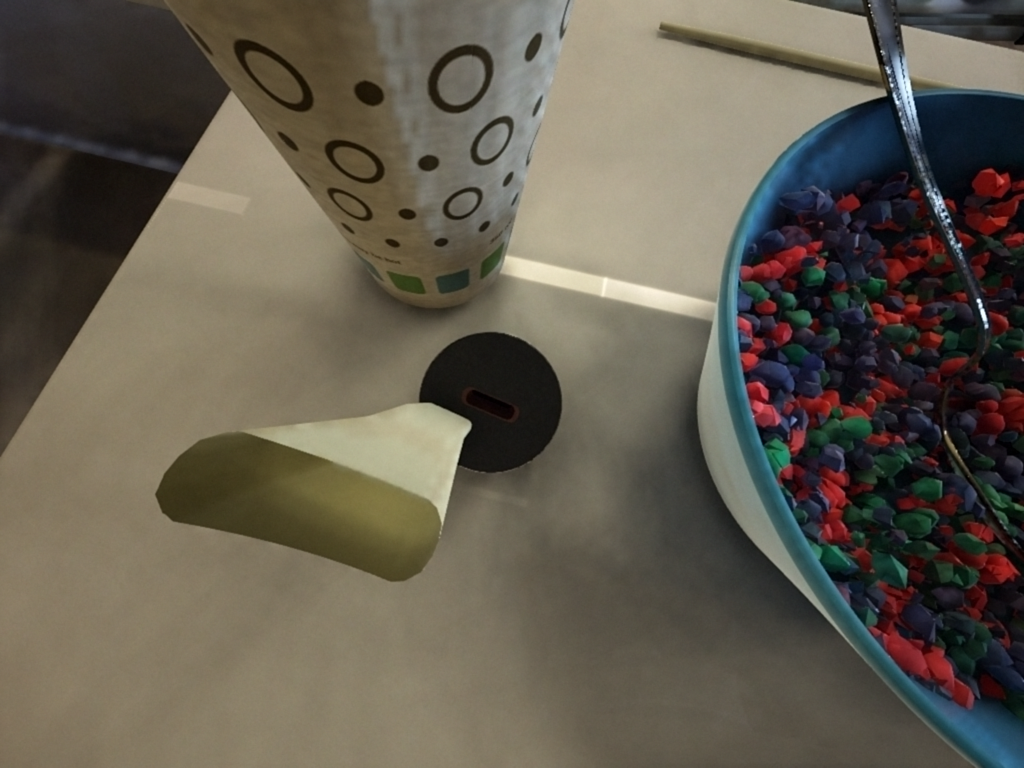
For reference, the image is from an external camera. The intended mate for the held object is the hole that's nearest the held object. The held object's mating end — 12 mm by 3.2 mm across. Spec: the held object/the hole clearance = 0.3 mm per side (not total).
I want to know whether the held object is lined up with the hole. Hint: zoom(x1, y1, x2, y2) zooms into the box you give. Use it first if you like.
zoom(310, 340, 510, 540)
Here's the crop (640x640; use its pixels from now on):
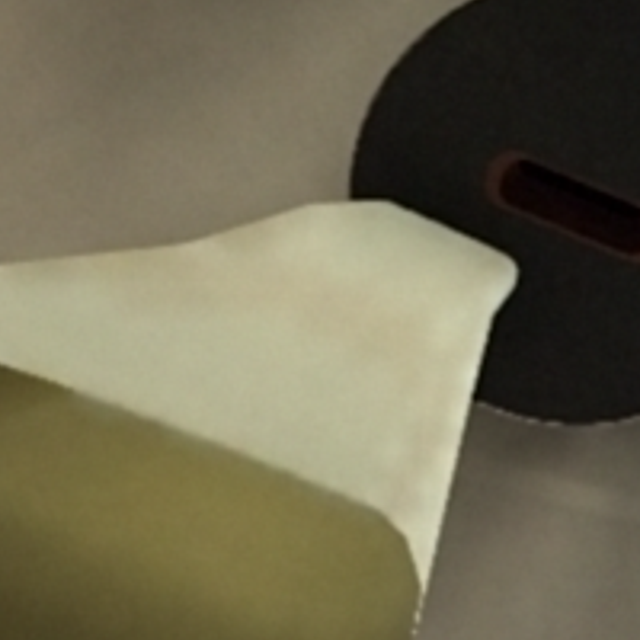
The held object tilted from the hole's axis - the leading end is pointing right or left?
Left
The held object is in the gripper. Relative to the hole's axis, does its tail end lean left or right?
Right
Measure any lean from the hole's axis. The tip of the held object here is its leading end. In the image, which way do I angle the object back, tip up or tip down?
Tip up
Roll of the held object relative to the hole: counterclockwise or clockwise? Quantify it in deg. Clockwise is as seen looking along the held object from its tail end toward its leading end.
2 degrees clockwise
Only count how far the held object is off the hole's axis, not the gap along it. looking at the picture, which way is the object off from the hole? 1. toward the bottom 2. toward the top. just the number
1
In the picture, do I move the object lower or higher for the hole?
Move it higher in the picture.
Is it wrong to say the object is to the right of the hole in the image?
Yes
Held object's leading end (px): (442, 248)
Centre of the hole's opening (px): (577, 207)
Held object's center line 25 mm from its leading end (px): (392, 260)
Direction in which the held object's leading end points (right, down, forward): [-0.06, 0.06, 1.00]
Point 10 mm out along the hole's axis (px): (569, 234)
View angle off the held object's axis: 6 degrees
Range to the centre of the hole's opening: 9.8 cm
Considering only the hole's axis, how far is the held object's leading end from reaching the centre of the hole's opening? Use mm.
Unclear when looking along the axis: roughly 0 to 7 mm. A look from the side would settle it.
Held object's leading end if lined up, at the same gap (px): (573, 220)
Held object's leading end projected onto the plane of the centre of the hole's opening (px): (452, 234)
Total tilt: 12 degrees
